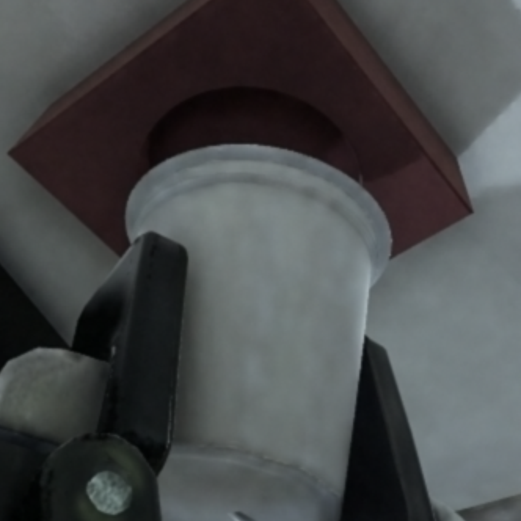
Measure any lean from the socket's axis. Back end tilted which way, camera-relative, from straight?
Away from the camera.
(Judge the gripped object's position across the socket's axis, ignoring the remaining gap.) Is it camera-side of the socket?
Yes.
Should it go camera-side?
No.
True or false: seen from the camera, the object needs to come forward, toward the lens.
False
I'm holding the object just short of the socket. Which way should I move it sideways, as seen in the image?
Left.
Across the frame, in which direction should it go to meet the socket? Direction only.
left
